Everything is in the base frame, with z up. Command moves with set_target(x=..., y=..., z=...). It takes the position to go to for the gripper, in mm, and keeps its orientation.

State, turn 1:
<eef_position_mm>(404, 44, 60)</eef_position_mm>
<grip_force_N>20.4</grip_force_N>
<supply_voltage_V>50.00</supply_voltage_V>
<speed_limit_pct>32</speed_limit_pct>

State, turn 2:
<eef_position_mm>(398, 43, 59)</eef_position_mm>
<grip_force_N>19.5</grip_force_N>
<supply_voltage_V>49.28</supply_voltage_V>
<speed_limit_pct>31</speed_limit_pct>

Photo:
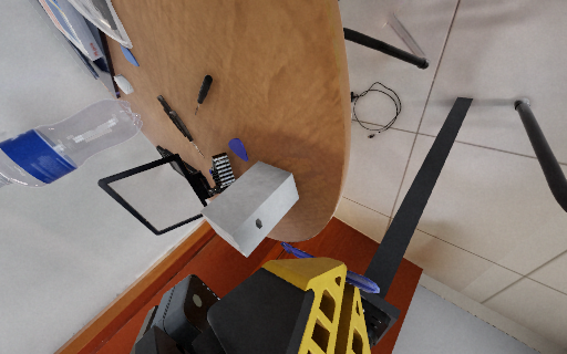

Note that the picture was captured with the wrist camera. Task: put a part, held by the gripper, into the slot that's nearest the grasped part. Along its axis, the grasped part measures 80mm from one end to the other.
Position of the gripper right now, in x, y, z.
(398, 43, 59)
